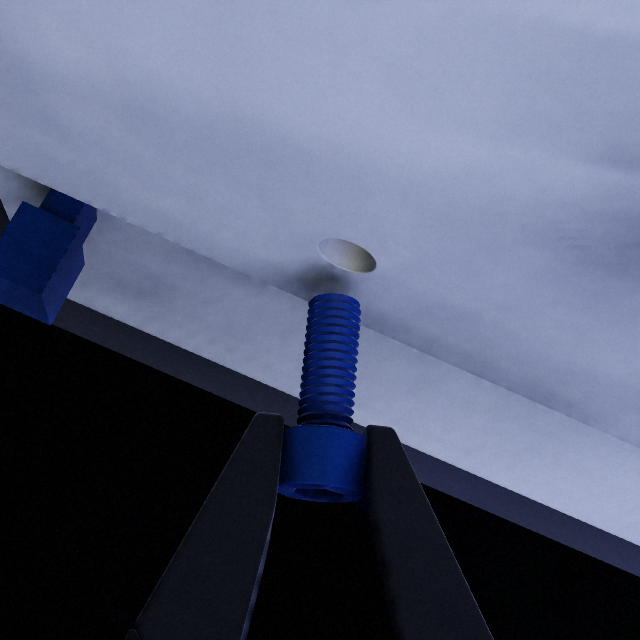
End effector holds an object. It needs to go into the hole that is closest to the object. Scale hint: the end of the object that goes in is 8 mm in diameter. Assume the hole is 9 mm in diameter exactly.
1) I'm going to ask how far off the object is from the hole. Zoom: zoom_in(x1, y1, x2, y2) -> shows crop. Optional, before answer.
zoom_in(150, 210, 470, 530)
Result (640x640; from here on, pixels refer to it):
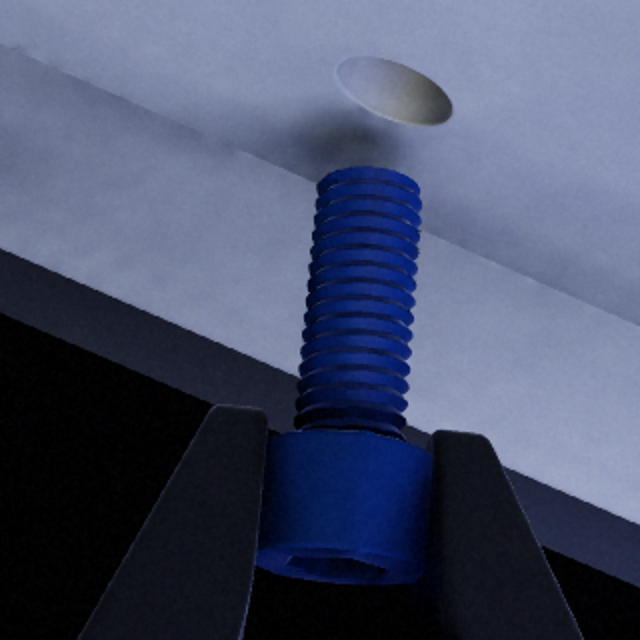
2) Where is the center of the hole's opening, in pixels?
(393, 93)
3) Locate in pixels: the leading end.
(370, 189)
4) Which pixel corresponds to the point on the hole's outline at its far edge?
(383, 117)
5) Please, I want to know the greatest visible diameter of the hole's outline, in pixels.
120
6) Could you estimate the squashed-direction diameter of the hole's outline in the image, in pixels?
55
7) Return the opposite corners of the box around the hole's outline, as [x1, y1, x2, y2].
[337, 58, 450, 126]
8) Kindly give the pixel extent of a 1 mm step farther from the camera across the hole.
6.0
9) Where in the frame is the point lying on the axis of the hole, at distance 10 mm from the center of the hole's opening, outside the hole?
(346, 208)
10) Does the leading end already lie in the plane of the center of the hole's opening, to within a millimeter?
No
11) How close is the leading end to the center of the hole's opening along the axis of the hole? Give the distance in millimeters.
6.0 mm
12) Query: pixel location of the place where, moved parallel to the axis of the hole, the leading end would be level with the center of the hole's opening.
(397, 122)
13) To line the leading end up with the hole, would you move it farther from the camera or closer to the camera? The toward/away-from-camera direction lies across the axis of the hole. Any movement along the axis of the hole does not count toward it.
Closer
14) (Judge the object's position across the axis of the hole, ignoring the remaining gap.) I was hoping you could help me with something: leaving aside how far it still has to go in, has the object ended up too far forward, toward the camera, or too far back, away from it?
back
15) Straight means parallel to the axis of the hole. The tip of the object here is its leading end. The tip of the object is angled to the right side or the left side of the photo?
It is angled to the left side.
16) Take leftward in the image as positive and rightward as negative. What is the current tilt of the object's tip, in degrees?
15°
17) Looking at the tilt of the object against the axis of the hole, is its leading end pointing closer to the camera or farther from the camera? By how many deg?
3° farther
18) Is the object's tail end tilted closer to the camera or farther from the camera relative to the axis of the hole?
Closer
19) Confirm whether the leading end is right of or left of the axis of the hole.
Right
